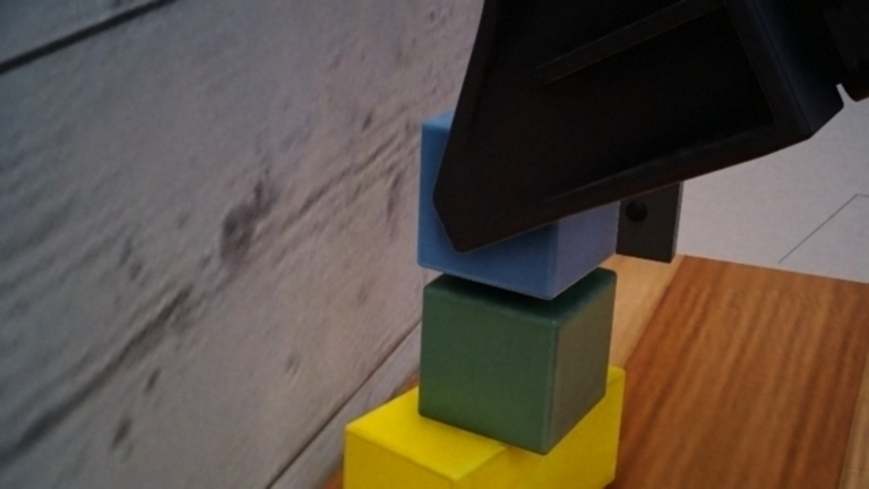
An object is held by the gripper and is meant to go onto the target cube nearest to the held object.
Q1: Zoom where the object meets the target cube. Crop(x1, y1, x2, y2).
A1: crop(290, 110, 640, 460)
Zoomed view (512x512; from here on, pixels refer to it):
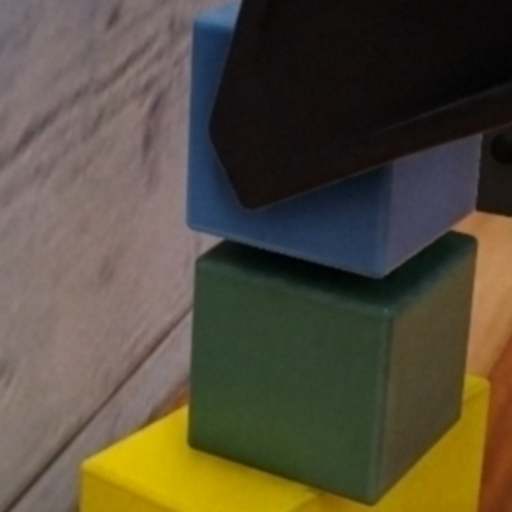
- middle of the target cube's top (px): x=339, y=245
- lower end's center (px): x=332, y=222
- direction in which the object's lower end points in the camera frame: [-0.04, 0.93, 0.36]
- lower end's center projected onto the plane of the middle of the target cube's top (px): x=330, y=247

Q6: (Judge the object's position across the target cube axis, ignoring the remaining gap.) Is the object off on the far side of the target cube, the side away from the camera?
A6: No

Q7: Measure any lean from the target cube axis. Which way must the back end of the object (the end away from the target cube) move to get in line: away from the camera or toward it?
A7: Toward it

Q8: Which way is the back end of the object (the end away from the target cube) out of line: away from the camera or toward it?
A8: Away from the camera

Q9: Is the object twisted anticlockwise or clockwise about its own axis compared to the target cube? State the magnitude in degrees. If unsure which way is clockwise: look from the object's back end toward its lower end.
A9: 2 degrees clockwise
